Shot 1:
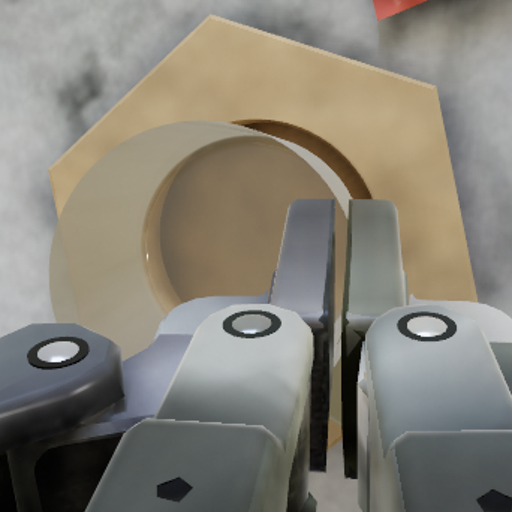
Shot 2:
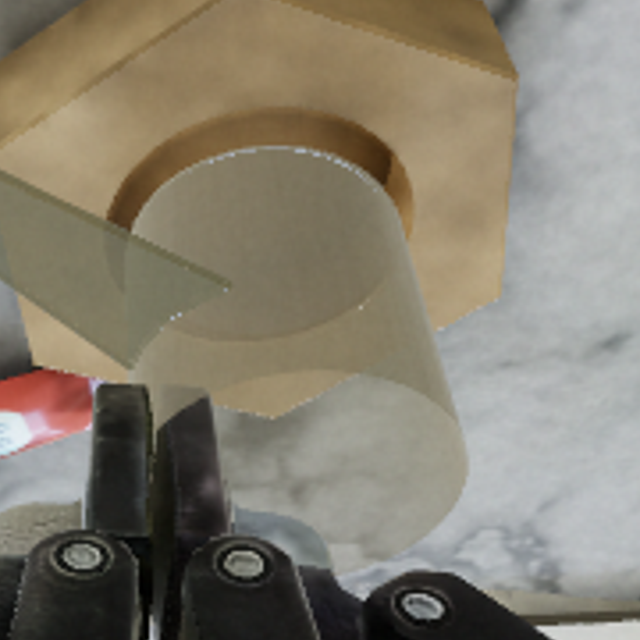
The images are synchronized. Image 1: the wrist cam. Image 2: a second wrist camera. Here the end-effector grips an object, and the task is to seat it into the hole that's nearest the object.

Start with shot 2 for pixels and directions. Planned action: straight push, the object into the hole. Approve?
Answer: No. Tilt the object's tail end 3 degrees right, pivoting on its leading end. Then push it straight in.
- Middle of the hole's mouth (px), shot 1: [255, 244]
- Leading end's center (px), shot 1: [252, 246]
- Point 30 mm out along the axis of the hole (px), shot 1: [219, 263]
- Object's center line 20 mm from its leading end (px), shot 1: [233, 257]
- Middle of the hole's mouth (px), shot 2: [259, 232]
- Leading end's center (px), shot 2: [263, 247]
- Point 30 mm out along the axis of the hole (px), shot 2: [289, 369]
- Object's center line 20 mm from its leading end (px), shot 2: [276, 338]
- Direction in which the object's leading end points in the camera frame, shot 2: [-0.05, -0.69, 0.72]
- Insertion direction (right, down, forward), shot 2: [-0.10, -0.69, 0.72]
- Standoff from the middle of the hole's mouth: 0.0034 m
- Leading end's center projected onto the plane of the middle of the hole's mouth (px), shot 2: [259, 232]
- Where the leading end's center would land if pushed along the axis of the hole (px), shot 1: [255, 244]
